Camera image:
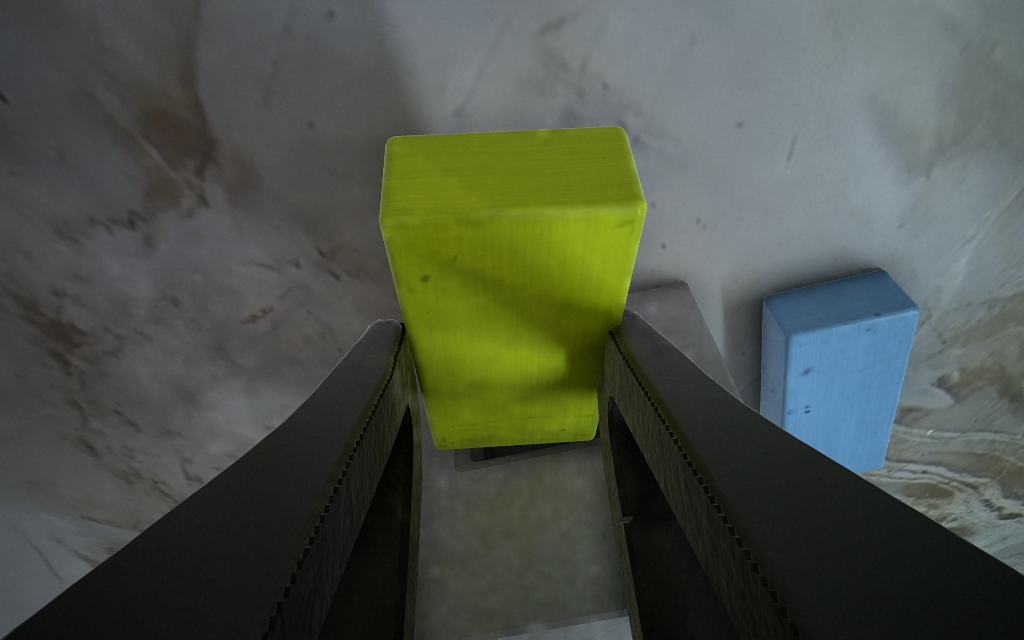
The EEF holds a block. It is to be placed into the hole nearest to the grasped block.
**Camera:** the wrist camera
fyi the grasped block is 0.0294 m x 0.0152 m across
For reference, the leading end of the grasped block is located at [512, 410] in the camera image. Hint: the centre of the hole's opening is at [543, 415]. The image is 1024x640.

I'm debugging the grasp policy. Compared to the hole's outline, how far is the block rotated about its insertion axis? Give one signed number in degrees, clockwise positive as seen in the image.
2°
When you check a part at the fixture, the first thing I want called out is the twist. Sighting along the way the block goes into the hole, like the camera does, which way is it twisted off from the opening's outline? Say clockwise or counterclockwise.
clockwise
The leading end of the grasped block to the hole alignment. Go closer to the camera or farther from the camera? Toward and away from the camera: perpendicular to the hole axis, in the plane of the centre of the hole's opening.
Farther
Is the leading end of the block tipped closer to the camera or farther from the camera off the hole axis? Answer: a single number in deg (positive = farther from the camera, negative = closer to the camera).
16
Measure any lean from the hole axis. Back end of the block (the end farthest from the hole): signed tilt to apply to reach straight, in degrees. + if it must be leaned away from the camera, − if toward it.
16°
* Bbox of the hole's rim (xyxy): [469, 372, 626, 463]
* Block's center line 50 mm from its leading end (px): [510, 219]
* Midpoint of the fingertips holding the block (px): [512, 344]
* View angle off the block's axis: 28°
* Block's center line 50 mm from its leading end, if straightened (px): [431, 176]
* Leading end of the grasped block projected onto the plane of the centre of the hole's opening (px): [520, 432]
